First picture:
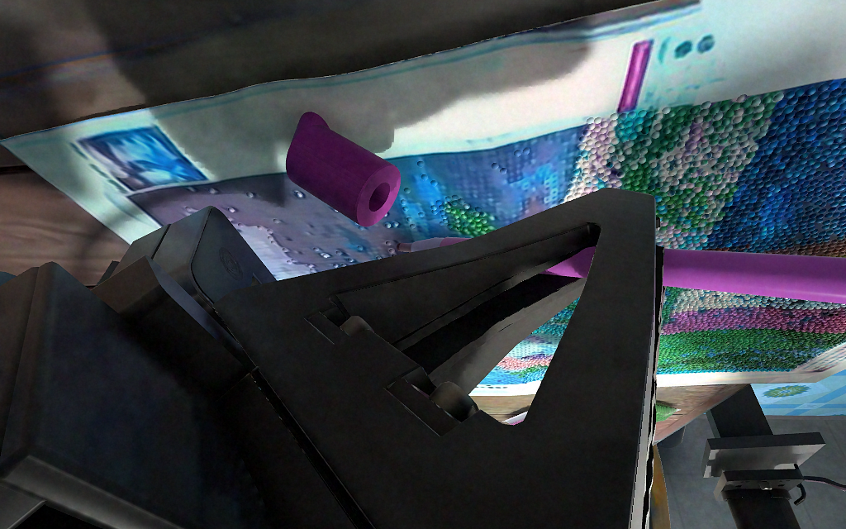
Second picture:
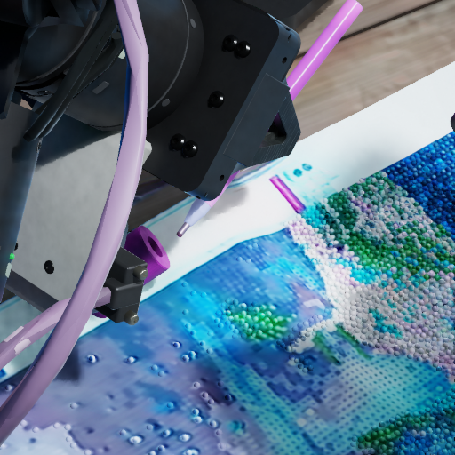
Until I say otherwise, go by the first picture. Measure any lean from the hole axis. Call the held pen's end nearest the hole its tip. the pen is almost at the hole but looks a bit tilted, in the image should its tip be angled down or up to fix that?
its tip should be angled up.
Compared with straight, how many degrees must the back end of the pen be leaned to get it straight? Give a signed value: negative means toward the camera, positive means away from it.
+21°
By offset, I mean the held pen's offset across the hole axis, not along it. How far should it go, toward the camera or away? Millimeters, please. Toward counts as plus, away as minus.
+1.9 mm
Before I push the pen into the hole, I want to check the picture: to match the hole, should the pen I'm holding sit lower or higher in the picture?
higher
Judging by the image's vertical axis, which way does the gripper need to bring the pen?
Up
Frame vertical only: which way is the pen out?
Toward the bottom
